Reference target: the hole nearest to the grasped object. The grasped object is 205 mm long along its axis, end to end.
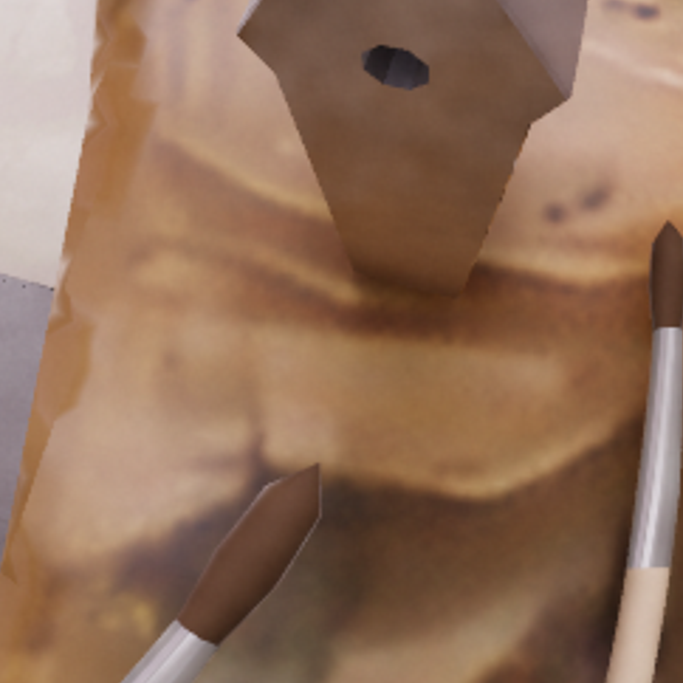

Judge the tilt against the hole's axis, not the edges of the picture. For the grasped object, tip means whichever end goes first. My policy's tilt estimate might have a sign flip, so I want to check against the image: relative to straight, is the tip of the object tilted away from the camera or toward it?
The tip is tilted toward the camera.
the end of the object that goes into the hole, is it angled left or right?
right
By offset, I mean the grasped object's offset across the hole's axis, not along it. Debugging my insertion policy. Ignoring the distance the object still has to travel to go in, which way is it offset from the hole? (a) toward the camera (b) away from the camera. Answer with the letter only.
b
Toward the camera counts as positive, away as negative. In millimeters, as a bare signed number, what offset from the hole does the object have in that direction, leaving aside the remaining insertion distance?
-8.5
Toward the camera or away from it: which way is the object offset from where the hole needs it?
Away
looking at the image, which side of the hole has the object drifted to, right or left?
right
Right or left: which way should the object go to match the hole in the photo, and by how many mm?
Left, 6.3 mm
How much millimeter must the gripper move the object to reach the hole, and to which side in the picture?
6.3 mm to the left
